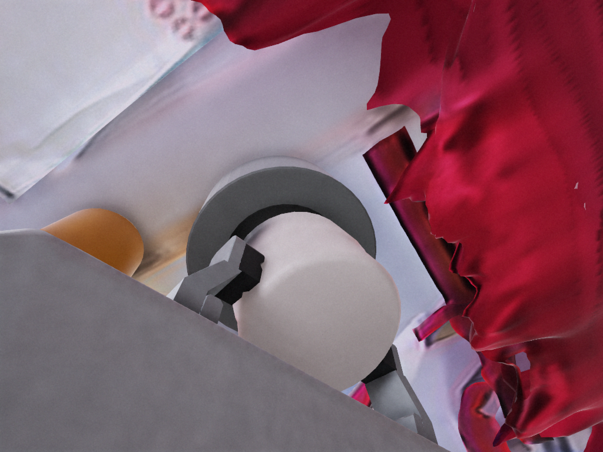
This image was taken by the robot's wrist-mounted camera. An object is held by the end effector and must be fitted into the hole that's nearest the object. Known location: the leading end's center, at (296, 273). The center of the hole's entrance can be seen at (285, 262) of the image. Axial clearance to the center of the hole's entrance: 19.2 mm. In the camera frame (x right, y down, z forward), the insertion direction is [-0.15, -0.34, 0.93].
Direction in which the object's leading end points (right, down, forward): [-0.24, -0.28, 0.93]
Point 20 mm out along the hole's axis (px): (289, 278)

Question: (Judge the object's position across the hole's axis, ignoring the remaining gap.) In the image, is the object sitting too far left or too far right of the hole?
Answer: Right

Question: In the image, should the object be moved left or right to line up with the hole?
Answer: Left

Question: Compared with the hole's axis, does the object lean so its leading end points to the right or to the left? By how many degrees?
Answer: 6° left

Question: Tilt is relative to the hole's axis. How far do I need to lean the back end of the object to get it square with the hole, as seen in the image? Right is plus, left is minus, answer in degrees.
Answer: -6°
